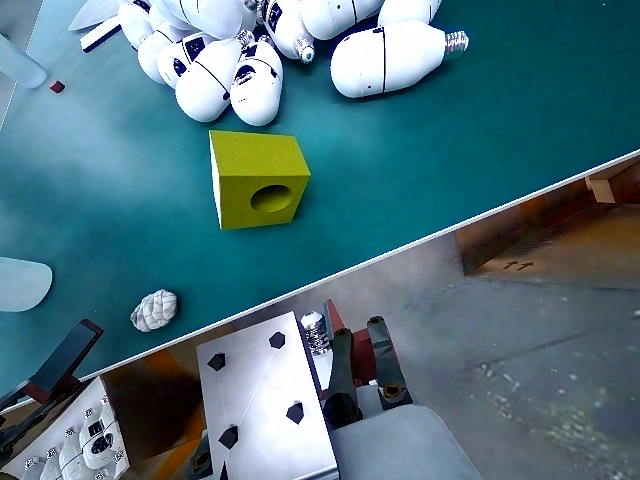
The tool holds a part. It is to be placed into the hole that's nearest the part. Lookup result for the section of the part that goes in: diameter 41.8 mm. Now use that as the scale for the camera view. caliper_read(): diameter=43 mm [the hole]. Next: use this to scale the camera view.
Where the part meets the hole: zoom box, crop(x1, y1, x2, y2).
crop(170, 130, 520, 480)
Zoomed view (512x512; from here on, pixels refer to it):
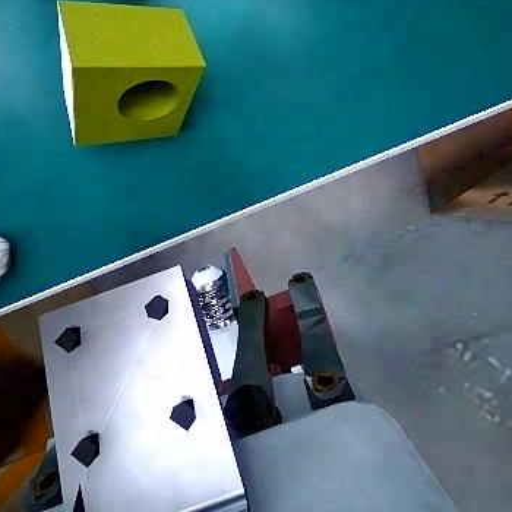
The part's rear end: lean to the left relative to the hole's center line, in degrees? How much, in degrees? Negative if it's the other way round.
-1.8
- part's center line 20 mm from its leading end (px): (215, 304)
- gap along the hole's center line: 11.6 cm
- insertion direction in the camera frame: [-0.33, -0.86, 0.39]
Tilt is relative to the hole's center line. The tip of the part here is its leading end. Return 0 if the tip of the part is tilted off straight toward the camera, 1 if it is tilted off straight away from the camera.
0
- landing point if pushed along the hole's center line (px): (149, 99)
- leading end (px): (203, 269)
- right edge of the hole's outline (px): (180, 93)
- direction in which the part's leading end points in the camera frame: [-0.33, -0.94, 0.01]
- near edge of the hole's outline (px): (143, 81)
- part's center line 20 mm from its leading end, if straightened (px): (215, 307)
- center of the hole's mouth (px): (149, 101)
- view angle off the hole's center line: 53.8°
